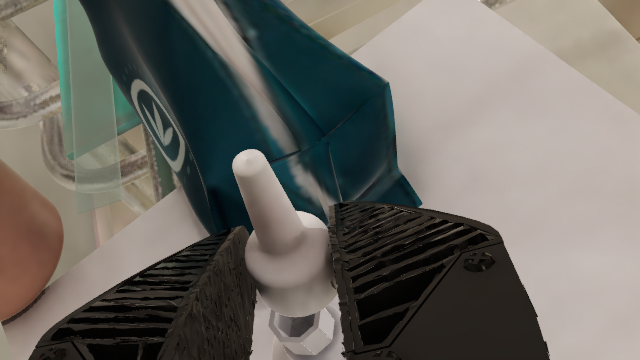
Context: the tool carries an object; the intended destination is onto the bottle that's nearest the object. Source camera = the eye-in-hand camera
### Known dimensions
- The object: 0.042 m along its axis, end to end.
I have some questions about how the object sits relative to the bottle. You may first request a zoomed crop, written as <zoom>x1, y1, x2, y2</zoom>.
<zoom>170, 40, 490, 360</zoom>
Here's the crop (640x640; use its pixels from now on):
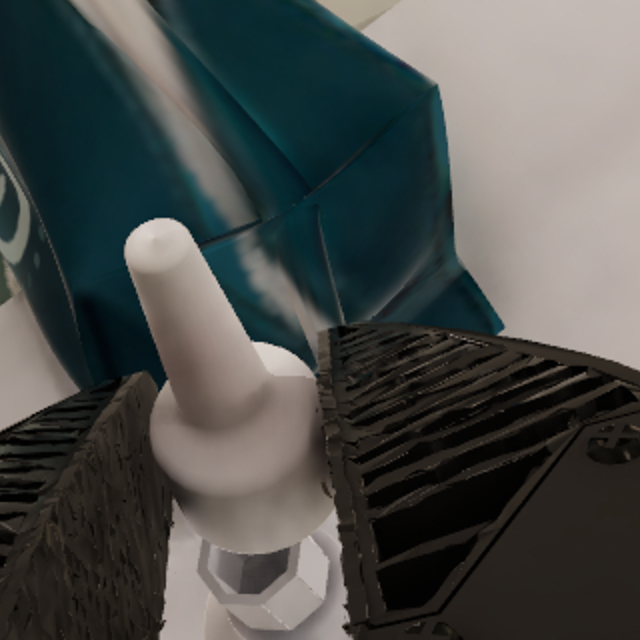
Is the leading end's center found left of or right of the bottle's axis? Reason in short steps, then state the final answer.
Leading end at (264, 479), bottle at (249, 552)
Gap along the axis ≈ 24.8 mm
Pushed straight on, it lands at (332, 551)
Its miss has a component of 83.2 px right
Scale that way ≈ 7.48 px/mm
Offset = 83.2 / 7.48 = 11.1 mm
=> Right
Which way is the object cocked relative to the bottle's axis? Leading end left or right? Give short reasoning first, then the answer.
Leading end at (264, 479)
30 mm back along its center line: (191, 320)
If it were straight, that would be at (154, 362)
The difference has a component of 33.3 px right
At about 9.88 px/mm, that's 33.3 / 9.88 = 3.4 mm
Its tail end leans asin(3.4 / 30) = 7° that way, so its leading end points left
=> Left
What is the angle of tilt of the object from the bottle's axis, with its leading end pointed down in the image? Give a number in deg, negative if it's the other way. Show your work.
Leading end at (264, 479)
30 mm back along its center line: (191, 320)
If it were straight, that would be at (154, 362)
The difference has a component of 38.9 px up in the image
At about 9.35 px/mm, that's 38.9 / 9.35 = 4.2 mm
Its tail end leans asin(4.2 / 30) = 8° that way, so its leading end points down in the image
=> 8
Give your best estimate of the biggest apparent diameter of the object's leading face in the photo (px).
175 px
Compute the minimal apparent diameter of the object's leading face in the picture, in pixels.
146 px
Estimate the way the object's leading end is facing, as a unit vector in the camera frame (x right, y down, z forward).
[0.21, 0.61, 0.76]
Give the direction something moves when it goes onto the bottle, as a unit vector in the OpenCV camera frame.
[0.32, 0.48, 0.81]
